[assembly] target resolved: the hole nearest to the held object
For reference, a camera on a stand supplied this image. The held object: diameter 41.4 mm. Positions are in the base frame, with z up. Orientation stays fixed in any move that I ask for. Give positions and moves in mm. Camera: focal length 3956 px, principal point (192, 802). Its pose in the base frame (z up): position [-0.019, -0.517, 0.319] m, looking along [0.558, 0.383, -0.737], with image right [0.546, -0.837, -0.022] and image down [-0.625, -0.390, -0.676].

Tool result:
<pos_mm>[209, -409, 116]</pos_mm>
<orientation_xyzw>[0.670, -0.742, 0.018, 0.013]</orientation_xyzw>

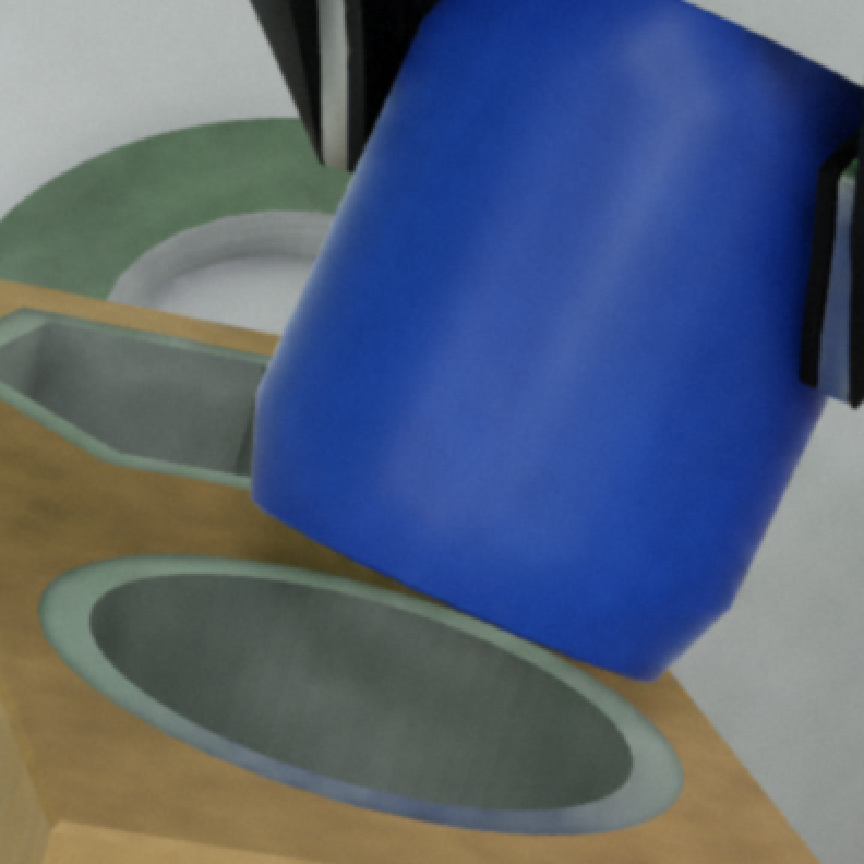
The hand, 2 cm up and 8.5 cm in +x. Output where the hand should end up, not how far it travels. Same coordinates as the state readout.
[294, -409, 136]

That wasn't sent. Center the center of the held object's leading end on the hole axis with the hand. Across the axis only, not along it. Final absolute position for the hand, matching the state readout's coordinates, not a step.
[203, -407, 119]

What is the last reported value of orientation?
[0.670, -0.742, 0.018, 0.013]
